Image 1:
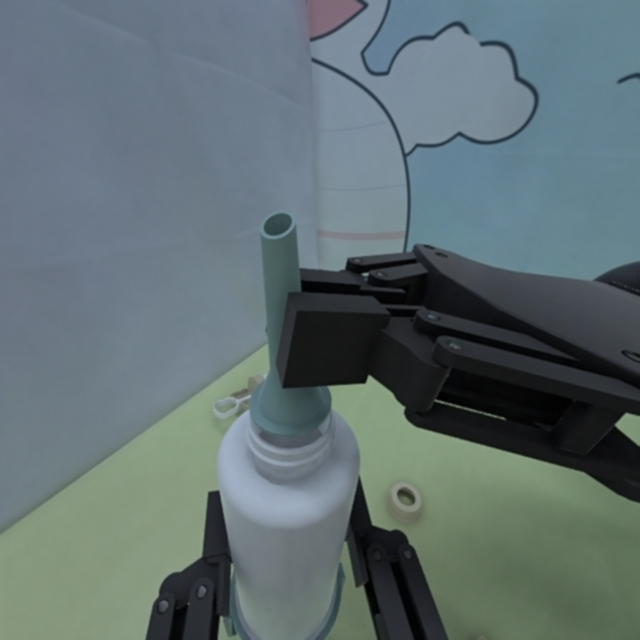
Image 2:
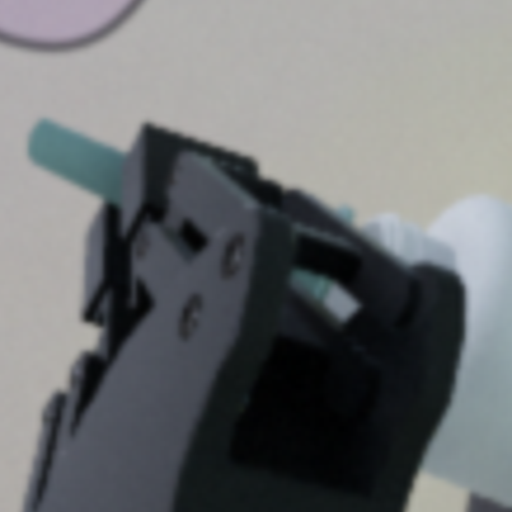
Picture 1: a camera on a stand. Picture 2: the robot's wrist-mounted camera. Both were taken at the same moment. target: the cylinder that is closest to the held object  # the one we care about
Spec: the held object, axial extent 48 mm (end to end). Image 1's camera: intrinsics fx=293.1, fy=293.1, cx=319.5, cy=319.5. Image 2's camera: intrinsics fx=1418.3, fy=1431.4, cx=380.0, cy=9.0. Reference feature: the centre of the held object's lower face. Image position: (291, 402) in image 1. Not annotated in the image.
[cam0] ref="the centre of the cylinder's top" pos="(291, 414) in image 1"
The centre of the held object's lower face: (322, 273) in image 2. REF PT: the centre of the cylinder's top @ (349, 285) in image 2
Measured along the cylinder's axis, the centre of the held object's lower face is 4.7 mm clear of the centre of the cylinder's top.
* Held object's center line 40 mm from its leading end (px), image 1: (280, 258)
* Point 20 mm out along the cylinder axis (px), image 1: (291, 355)
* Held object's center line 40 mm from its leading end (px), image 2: (80, 160)
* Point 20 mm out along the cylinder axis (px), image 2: (231, 233)
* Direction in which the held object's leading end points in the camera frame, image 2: [0.89, 0.44, 0.15]
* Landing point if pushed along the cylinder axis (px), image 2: (349, 285)
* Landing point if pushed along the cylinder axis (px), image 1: (290, 414)
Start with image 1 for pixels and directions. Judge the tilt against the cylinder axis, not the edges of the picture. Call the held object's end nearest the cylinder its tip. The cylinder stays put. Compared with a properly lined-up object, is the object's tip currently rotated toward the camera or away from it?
The tip is rotated 2° away from the camera.
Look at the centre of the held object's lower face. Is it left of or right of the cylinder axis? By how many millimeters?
Left, 0.1 mm
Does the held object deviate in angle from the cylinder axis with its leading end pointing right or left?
Right
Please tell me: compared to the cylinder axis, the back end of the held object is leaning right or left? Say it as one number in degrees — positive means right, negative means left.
-3
